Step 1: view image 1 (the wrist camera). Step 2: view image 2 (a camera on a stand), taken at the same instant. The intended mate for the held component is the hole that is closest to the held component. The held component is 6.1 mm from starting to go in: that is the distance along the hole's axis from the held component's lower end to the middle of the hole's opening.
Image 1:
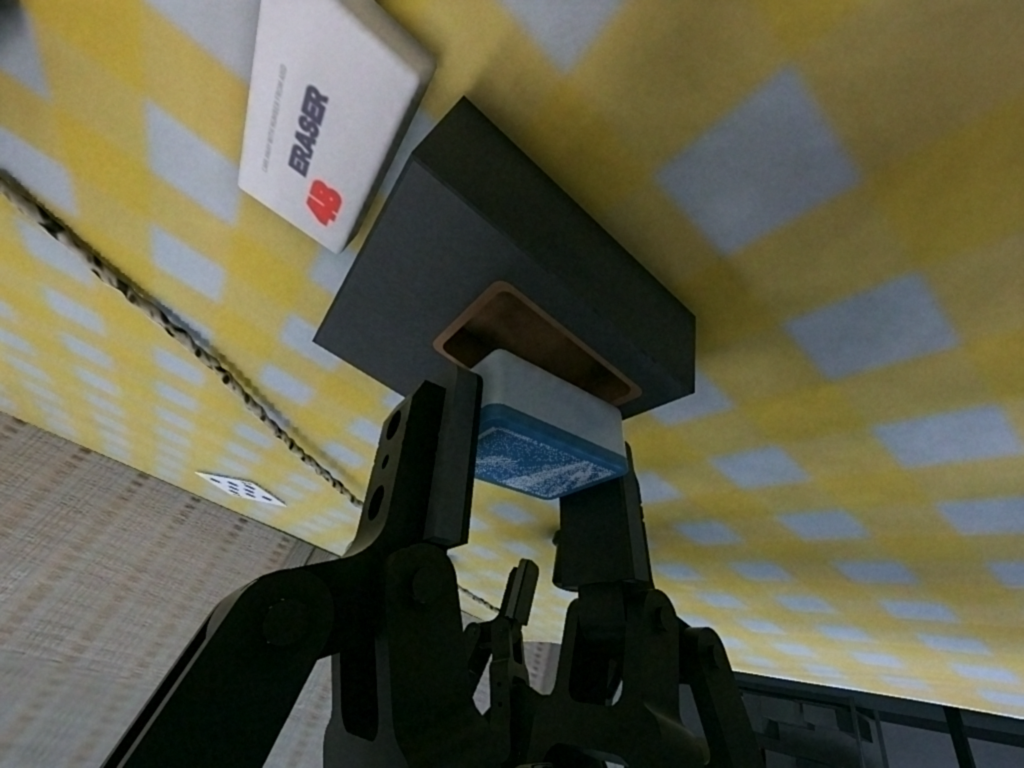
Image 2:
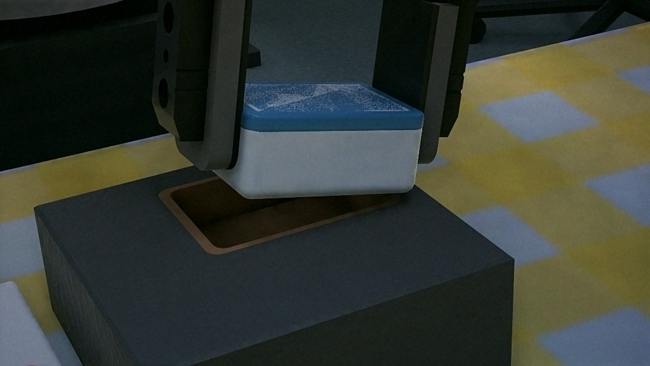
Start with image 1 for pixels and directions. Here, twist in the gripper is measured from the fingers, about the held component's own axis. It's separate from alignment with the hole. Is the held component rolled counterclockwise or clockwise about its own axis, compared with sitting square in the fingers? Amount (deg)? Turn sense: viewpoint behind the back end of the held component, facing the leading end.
0.4° clockwise

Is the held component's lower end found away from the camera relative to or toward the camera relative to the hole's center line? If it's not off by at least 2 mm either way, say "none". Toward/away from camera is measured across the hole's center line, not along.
away

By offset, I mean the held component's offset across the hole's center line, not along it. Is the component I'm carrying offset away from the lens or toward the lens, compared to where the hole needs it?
It's offset away from the lens.

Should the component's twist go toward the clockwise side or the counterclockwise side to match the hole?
counterclockwise

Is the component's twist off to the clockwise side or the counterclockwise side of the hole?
clockwise

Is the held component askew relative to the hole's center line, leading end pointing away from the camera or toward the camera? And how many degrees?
1.5° toward

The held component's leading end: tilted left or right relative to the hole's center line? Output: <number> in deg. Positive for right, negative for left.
-13.6
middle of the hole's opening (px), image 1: (533, 368)
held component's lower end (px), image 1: (527, 401)
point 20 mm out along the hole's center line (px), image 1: (514, 431)
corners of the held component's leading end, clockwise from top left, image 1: (431, 396), (498, 342), (622, 406), (547, 443)
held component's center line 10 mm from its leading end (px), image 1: (526, 435)
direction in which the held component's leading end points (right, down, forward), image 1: [0.04, -0.83, 0.56]
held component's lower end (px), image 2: (303, 177)
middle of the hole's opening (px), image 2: (277, 196)
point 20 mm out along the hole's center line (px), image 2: (272, 117)
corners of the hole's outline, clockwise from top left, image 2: (166, 192), (328, 149), (392, 200), (218, 250)
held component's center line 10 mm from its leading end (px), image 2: (307, 135)
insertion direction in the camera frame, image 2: [0.04, 0.89, 0.46]
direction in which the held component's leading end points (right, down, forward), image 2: [-0.11, 0.95, 0.29]
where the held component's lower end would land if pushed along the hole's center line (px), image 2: (304, 201)
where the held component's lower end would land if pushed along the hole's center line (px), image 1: (532, 384)
